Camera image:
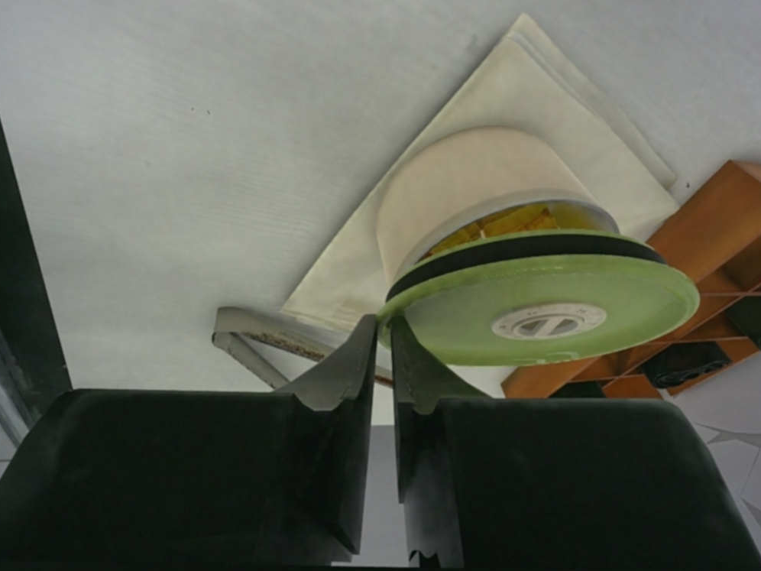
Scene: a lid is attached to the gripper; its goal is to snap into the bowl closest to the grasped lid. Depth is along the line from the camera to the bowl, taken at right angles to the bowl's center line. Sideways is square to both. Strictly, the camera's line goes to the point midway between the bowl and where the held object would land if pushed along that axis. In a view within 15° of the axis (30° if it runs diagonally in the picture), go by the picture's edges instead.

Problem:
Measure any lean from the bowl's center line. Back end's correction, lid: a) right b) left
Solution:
a
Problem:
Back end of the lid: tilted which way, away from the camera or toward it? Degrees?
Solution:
Away from the camera, 7°
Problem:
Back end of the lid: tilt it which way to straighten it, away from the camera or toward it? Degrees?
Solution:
Toward the camera, 7°
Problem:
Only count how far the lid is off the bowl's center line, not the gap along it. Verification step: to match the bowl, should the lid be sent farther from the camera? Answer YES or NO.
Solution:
YES
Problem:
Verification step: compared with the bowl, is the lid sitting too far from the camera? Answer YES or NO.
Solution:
NO
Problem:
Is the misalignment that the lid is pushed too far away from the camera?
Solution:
No
